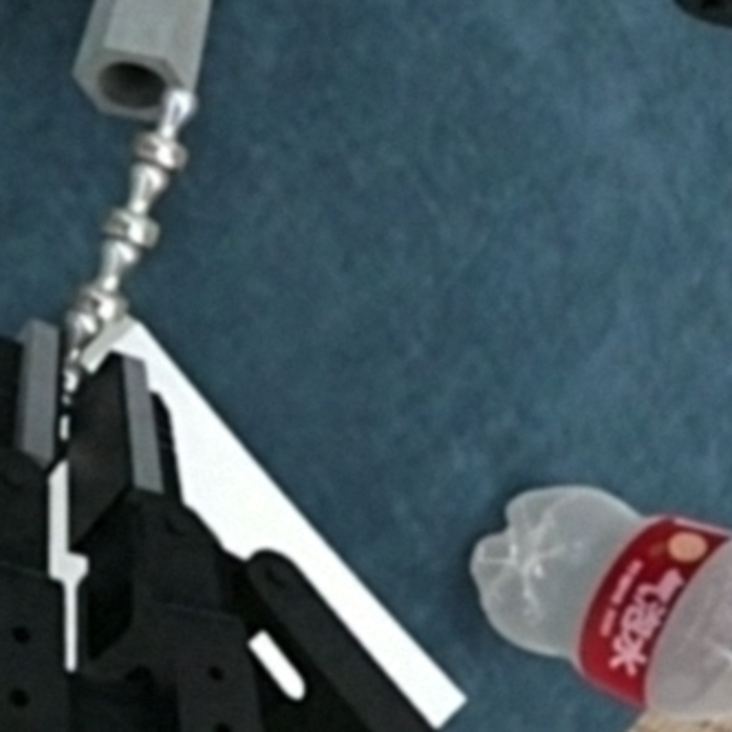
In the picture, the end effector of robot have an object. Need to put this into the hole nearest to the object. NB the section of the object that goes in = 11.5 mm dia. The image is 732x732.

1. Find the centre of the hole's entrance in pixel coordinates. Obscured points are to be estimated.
(132, 86)

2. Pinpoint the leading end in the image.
(182, 90)

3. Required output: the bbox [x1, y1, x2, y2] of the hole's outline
[96, 61, 167, 109]

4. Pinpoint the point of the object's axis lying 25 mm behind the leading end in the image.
(137, 205)

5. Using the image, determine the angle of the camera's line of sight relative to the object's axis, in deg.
77.0

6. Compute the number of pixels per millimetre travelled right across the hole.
4.7

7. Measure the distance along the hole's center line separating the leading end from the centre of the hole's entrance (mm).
2

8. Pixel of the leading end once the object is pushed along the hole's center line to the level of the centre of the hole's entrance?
(184, 82)

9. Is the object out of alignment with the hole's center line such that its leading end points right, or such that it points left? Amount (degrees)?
8.5 deg right

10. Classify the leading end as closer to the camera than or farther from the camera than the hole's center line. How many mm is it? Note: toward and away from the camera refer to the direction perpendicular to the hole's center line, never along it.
5 mm closer

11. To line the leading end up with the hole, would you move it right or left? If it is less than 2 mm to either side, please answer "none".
left

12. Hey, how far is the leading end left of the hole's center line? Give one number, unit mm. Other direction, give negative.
-10

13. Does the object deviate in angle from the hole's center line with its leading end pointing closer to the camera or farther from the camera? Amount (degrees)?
25.7 deg closer

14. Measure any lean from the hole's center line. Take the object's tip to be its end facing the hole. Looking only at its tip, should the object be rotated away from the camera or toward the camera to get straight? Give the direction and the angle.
Away from the camera, 25.7°

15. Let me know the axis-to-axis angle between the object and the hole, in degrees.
27.0
